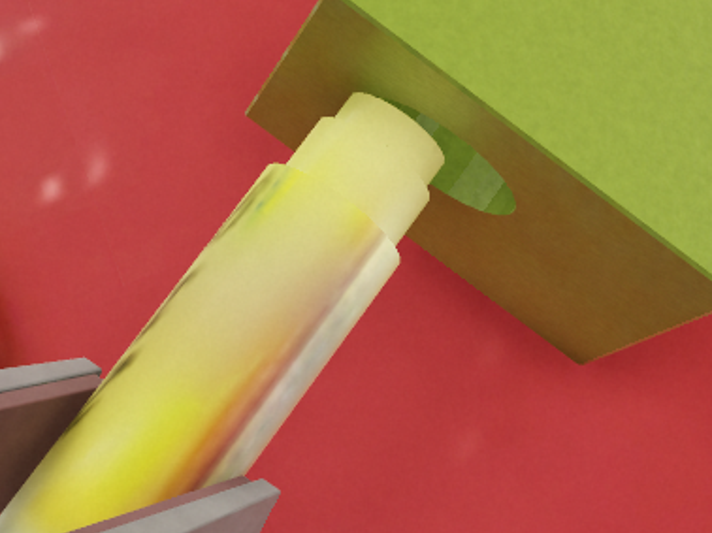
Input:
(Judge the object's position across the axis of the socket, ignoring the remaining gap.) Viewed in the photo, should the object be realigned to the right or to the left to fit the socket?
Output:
Right
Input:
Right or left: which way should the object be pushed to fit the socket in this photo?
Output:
It should be pushed to the right.
